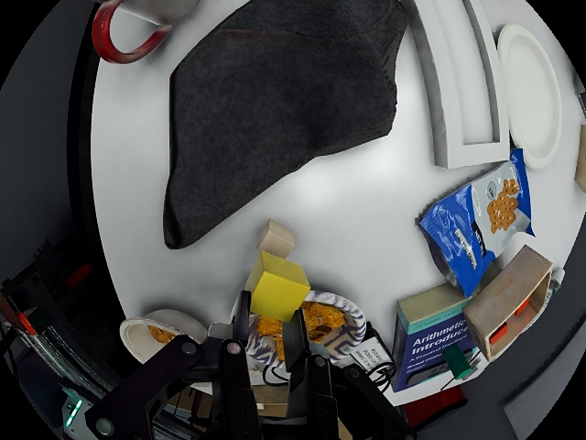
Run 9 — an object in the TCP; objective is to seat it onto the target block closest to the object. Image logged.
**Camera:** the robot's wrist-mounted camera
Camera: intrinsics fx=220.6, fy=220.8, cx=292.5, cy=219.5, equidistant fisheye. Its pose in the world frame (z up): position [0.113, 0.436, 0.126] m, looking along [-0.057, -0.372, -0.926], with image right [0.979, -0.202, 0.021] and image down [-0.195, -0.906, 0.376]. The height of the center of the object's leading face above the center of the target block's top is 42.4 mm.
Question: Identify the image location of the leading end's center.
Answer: (272, 275)
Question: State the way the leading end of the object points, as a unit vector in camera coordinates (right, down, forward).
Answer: [-0.14, -0.26, 0.95]
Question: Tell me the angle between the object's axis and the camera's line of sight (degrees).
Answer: 30 deg
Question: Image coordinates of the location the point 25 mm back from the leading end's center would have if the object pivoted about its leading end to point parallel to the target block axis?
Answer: (270, 300)
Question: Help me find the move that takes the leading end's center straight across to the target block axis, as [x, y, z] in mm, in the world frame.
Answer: [-0.6, -2.1, 0.0]
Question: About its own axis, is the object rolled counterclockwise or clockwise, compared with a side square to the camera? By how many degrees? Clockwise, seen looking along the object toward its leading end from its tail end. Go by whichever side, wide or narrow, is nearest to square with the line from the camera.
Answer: clockwise, 30 deg
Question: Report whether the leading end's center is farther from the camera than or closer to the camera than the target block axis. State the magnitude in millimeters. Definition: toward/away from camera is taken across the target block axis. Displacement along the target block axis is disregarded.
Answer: closer, 2 mm
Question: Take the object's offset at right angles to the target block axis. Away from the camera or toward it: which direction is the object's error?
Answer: Toward the camera.
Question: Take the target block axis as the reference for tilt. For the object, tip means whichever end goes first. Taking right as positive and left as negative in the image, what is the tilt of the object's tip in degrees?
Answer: -6°
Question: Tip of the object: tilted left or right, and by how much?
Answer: Left by 6°
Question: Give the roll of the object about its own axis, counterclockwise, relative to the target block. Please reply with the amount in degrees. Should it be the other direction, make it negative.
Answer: 6
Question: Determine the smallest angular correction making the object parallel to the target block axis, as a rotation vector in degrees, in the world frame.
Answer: [5, -8, 0]
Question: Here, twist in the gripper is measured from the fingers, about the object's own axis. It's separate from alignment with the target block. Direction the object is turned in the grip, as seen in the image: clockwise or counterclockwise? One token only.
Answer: clockwise
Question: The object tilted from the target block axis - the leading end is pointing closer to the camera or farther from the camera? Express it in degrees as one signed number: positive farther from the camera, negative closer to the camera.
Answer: 7
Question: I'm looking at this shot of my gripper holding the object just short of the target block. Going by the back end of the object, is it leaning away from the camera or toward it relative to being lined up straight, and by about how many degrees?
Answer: Toward the camera, 7°
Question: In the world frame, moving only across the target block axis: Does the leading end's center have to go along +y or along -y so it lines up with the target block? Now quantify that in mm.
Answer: -y, 2 mm
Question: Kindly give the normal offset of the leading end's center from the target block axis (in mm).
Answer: 2 mm
